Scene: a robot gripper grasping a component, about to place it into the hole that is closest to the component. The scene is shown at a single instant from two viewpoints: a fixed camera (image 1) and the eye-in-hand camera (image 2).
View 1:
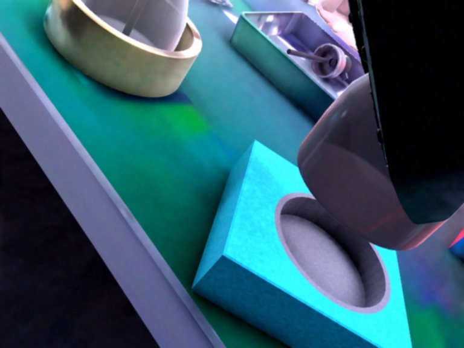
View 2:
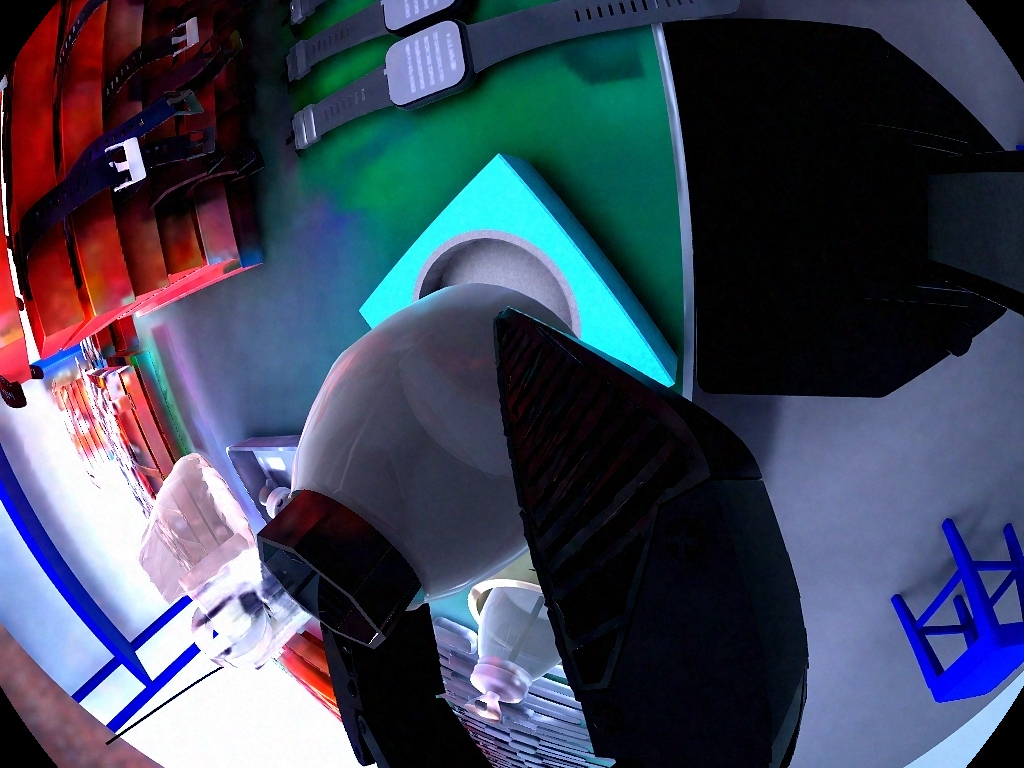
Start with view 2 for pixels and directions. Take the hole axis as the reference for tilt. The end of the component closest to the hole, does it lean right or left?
It leans left.
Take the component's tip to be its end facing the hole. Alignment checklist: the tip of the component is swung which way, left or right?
left
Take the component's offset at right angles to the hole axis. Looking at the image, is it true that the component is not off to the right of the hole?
No
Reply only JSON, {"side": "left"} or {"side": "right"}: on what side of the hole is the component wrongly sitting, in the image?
{"side": "right"}
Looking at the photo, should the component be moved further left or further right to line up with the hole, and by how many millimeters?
Further left, 20.7 mm
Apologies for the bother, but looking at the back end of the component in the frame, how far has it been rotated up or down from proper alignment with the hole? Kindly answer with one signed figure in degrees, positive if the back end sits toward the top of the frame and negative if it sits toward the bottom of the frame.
-3°
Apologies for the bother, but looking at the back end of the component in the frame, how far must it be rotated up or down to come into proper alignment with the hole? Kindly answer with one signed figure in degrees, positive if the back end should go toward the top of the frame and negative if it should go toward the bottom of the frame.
+3°
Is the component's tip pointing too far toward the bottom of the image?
No
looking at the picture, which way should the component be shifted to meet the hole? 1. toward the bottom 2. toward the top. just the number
2
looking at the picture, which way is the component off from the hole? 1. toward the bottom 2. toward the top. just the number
1
